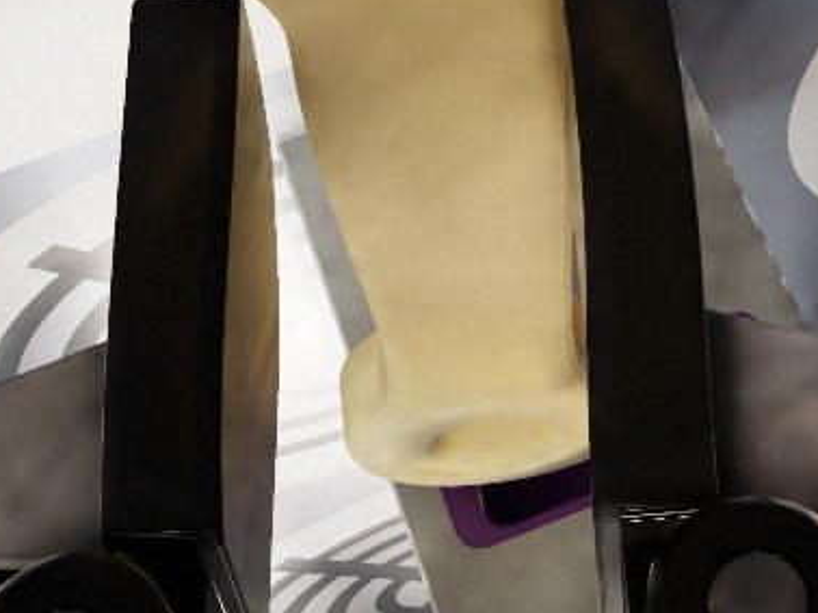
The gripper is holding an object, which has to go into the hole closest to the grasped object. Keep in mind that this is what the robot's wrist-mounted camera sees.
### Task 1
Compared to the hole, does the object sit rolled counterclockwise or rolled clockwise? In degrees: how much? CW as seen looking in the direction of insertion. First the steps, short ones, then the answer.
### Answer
Across its leading end, its midline runs from (437, 451) to (557, 433)
Matched to the hole, that would run from (440, 463) to (554, 421)
So it's rolled about 12° clockwise
Answer: 12° clockwise

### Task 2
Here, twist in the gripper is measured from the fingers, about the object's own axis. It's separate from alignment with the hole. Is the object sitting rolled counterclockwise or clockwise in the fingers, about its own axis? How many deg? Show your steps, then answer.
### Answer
Across its leading end, its midline runs from (437, 451) to (557, 433)
Square in the fingers, that would run from (437, 447) to (558, 437)
So it's rolled about 4° counterclockwise
Answer: 4° counterclockwise

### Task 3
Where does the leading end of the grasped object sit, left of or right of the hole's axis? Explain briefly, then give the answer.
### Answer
Leading end at (497, 442), hole at (611, 426)
Gap along the axis ≈ 1.8 mm
Pushed straight in, it lands at (499, 448)
Its miss has a component of 113.2 px left
Scale that way ≈ 9.5 px/mm
Offset = 113.2 / 9.5 = 11.9 mm
Answer: left

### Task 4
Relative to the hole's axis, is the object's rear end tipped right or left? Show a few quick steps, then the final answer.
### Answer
Leading end at (497, 442)
50 mm back along its center line: (468, 245)
If it were straight, that would be at (429, 249)
The difference has a component of 38.1 px right
At about 11.79 px/mm, that's 38.1 / 11.79 = 3.2 mm
Its rear end leans asin(3.2 / 50) = 4° that way, so its leading end points left
Answer: right
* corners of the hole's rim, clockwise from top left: (454, 430), (726, 324), (770, 422), (491, 532)
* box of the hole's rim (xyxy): [454, 324, 770, 532]
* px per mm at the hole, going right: 9.5
